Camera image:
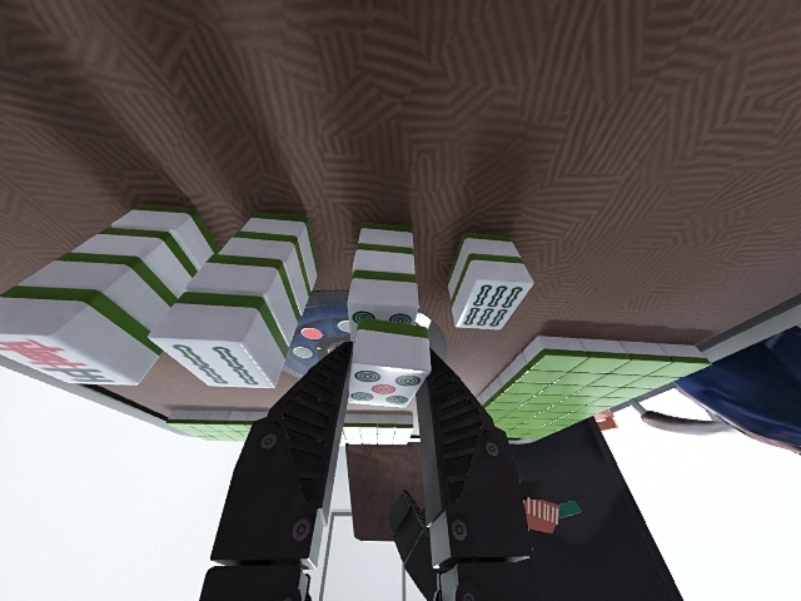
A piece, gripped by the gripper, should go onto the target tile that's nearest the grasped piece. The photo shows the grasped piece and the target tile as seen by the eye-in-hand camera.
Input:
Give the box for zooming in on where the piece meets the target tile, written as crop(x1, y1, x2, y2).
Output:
crop(300, 260, 440, 400)
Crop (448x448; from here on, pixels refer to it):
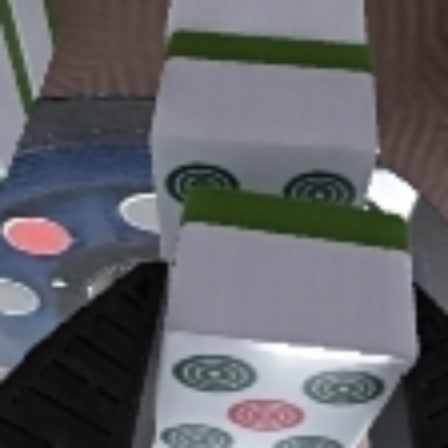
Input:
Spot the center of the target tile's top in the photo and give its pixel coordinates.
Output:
(258, 234)
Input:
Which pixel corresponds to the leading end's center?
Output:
(274, 277)
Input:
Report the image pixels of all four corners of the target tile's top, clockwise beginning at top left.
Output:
(146, 134), (382, 150), (341, 309), (162, 299)
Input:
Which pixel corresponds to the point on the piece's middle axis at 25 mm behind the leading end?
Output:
(266, 415)
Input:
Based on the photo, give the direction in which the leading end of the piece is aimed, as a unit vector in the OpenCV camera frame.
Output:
[0.01, -0.73, 0.68]
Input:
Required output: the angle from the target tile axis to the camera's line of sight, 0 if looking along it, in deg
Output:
56 degrees
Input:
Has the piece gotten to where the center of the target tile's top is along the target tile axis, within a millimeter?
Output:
No
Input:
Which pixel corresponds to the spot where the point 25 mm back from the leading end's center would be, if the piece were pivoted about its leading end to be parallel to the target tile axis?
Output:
(267, 416)
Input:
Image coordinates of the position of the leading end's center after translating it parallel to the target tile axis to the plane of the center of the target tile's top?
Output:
(275, 257)
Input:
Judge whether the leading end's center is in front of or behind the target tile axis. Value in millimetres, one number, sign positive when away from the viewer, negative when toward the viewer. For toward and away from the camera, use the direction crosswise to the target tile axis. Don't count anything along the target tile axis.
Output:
7.3
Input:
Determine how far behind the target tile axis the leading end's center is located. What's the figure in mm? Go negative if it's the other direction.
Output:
7.3
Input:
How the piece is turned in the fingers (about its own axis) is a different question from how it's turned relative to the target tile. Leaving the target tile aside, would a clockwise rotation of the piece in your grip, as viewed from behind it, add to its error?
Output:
Yes
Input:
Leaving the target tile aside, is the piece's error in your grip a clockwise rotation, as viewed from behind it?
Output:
Yes
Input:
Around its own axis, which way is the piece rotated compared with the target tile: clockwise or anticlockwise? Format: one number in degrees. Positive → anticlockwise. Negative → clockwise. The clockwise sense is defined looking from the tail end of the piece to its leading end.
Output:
-7
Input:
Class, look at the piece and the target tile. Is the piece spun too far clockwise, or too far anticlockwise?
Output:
clockwise
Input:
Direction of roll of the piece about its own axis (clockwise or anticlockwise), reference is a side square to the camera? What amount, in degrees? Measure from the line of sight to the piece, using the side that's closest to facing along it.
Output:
Clockwise, 8 degrees
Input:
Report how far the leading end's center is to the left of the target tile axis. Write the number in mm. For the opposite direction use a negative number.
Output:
-3.2
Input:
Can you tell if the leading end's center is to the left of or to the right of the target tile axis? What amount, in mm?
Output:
Right, 3.2 mm
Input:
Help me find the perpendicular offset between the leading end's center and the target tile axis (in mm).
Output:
8.0 mm
